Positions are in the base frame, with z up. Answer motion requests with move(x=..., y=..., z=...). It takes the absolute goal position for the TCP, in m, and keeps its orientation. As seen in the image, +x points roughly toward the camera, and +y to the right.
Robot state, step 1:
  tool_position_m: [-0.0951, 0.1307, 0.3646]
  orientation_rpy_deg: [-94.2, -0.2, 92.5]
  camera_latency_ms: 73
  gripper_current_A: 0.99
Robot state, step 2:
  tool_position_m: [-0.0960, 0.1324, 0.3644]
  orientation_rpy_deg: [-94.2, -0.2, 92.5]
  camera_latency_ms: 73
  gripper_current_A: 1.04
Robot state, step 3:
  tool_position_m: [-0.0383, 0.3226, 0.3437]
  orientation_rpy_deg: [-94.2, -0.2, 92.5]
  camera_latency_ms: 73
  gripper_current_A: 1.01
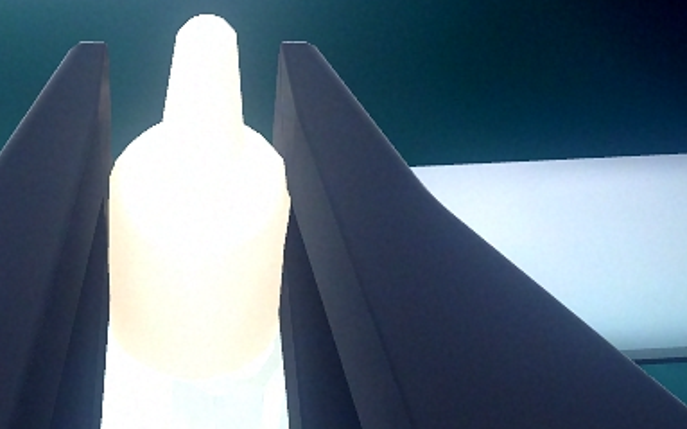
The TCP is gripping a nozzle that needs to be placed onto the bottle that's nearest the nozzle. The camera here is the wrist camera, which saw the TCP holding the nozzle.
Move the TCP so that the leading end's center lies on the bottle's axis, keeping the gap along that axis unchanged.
move(x=-0.0385, y=0.3257, z=0.3437)

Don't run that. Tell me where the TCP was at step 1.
[-0.0951, 0.1307, 0.3646]

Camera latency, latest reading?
73 ms
